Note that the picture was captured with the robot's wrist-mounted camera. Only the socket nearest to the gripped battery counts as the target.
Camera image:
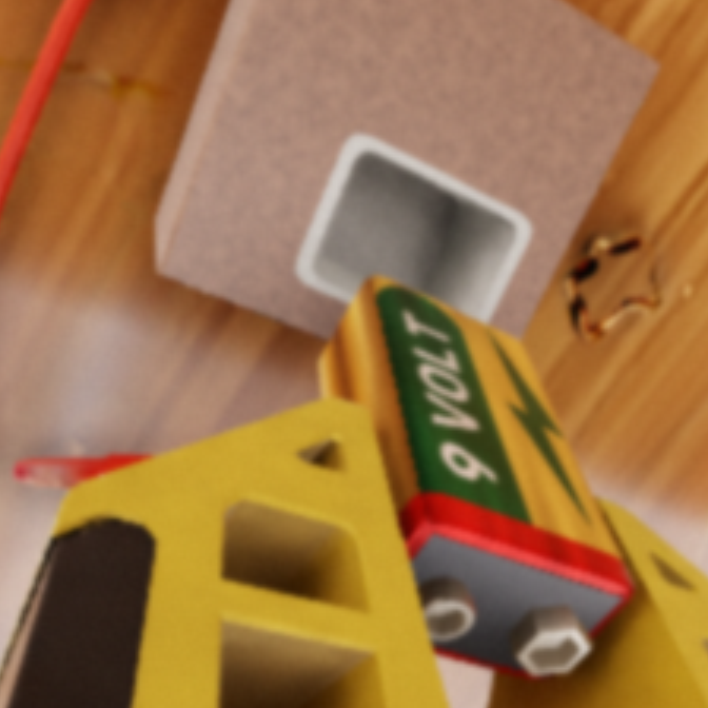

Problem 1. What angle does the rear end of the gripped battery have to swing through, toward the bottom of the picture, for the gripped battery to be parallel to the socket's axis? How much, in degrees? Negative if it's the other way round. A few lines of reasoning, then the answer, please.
Leading end at (421, 355)
30 mm back along its center line: (463, 503)
If it were straight, that would be at (502, 444)
The difference has a component of 60.2 px toward the bottom of the picture
At about 8.66 px/mm, that's 60.2 / 8.66 = 7.0 mm
Its rear end leans asin(7.0 / 30) = 13° that way, so its leading end points toward the top of the picture
=> -13
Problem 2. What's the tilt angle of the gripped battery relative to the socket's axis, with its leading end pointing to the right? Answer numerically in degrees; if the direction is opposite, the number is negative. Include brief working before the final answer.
Leading end at (421, 355)
30 mm back along its center line: (463, 503)
If it were straight, that would be at (502, 444)
The difference has a component of 32.9 px to the left
At about 9.14 px/mm, that's 32.9 / 9.14 = 3.6 mm
Its rear end leans asin(3.6 / 30) = 7° that way, so its leading end points to the right
=> 7
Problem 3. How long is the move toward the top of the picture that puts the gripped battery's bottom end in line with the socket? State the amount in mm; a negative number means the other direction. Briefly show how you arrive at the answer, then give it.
Leading end at (421, 355), socket at (416, 249)
Gap along the axis ≈ 24.4 mm
Pushed straight in, it lands at (378, 308)
Its miss has a component of 56.7 px toward the bottom of the picture
Scale that way ≈ 6.48 px/mm
Offset = 56.7 / 6.48 = 8.8 mm
=> 8.8
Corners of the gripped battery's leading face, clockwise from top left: (369, 266), (529, 342), (465, 430), (311, 368)
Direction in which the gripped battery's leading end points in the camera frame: [-0.13, -0.65, 0.75]
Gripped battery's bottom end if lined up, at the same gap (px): (468, 286)
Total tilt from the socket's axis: 15°
